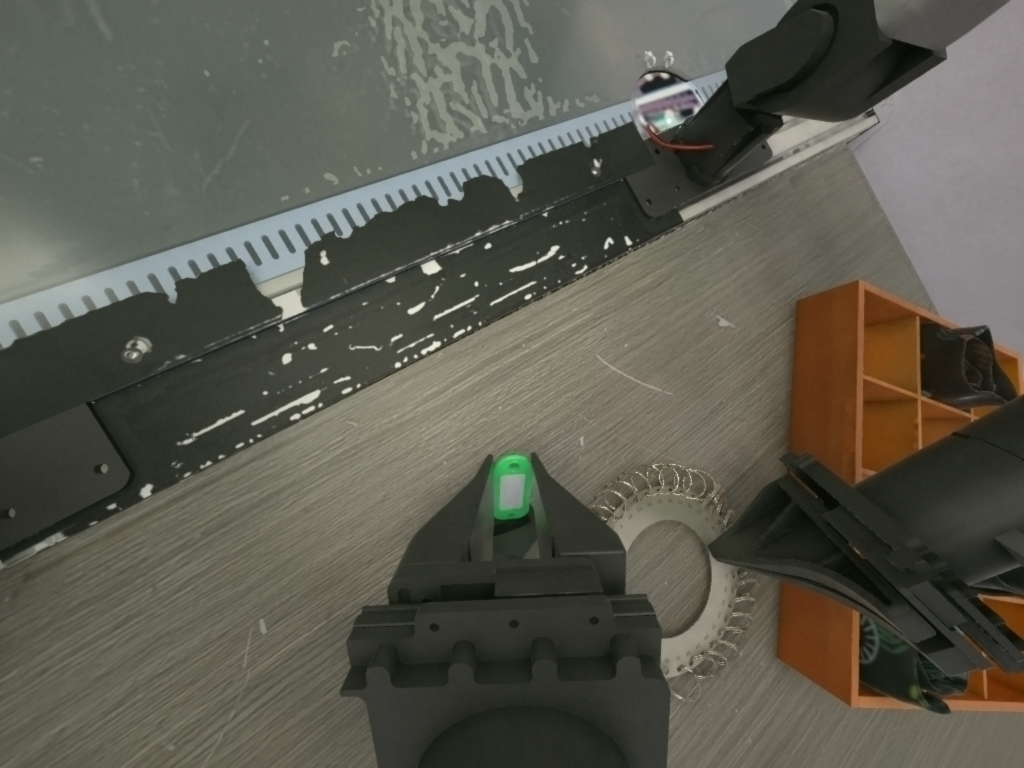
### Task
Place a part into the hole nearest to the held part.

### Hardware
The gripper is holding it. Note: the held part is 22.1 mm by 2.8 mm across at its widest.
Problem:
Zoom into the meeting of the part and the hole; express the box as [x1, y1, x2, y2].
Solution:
[430, 420, 570, 560]
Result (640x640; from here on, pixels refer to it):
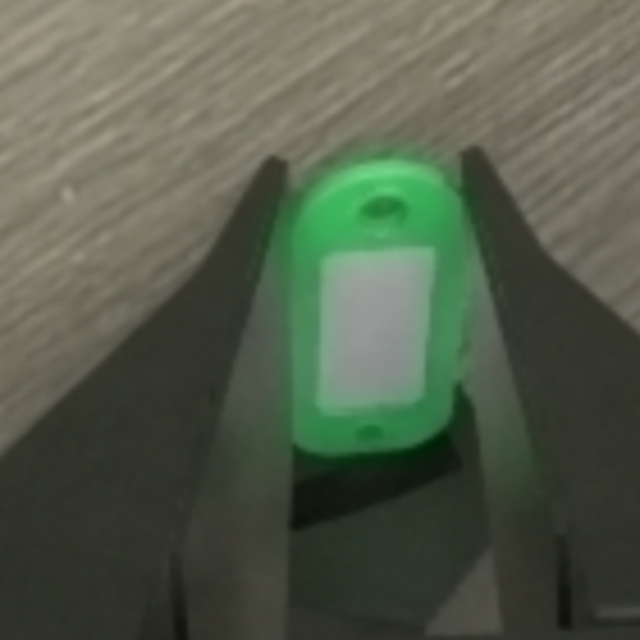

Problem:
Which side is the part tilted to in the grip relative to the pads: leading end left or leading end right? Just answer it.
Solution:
Left

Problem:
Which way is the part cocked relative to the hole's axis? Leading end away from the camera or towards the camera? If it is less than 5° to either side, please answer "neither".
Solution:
neither

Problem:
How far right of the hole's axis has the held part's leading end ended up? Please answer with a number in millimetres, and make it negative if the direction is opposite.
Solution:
0.7

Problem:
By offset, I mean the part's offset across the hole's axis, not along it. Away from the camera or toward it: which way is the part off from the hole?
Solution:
away

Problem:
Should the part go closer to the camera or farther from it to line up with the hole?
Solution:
Closer

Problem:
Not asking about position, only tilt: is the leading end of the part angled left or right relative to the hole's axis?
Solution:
Left

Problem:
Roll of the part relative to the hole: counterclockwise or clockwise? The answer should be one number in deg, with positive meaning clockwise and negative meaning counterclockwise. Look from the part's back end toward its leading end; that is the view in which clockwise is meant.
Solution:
12

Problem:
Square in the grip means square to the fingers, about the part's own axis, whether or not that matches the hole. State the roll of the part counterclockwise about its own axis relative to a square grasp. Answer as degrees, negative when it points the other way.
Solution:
7

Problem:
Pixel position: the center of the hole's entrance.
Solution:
(364, 483)

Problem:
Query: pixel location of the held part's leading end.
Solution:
(366, 446)

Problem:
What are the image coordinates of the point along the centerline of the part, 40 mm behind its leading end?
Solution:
(380, 227)

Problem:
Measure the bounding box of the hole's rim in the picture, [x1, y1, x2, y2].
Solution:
[263, 431, 461, 535]

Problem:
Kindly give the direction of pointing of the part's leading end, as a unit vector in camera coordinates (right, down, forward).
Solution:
[-0.04, 0.86, 0.50]

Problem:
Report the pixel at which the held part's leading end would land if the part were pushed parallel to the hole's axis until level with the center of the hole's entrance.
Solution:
(368, 464)

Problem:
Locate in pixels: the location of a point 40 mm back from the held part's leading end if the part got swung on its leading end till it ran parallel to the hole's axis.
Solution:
(348, 227)
